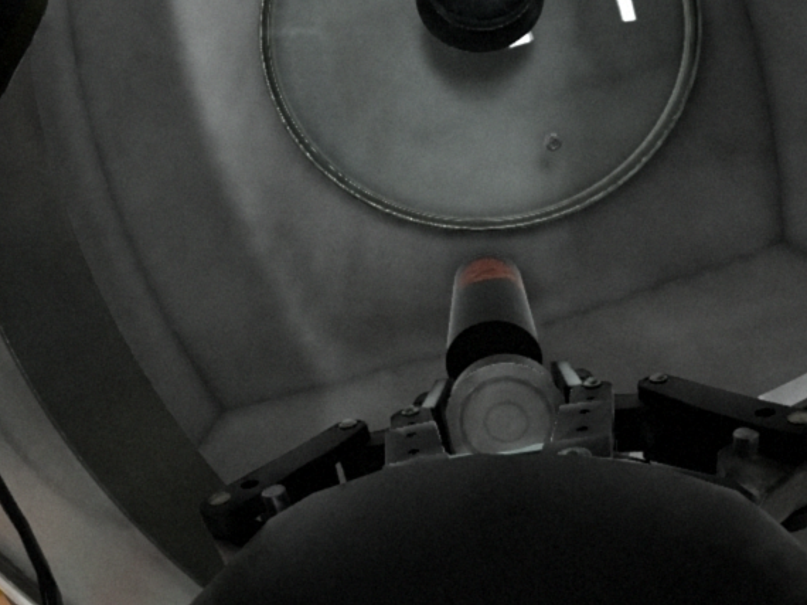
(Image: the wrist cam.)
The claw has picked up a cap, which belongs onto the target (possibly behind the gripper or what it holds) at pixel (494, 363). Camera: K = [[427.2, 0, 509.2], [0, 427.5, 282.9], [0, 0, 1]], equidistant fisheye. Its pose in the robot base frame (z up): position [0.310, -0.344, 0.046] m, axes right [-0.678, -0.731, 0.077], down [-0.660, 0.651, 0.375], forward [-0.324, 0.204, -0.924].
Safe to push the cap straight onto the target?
No. Swing the cap's rear end 19° to the far side, pivoting on its leading end. Move the cap 2.7 mm left. Then guide it straight on.

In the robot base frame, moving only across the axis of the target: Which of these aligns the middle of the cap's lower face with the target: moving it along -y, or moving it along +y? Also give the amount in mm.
+y, 1.9 mm

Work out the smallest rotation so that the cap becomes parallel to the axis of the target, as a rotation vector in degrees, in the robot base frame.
[-10, -15, 0]

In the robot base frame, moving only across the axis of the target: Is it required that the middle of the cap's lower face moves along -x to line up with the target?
No

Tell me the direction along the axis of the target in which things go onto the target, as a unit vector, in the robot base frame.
[0.00, 0.00, -1.00]

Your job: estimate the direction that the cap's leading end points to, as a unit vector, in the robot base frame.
[-0.26, 0.18, -0.95]
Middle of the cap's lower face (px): (505, 408)
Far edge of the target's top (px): (498, 402)
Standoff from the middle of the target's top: 29.4 mm
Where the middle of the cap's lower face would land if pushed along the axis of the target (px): (500, 364)
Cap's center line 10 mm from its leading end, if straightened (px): (507, 427)
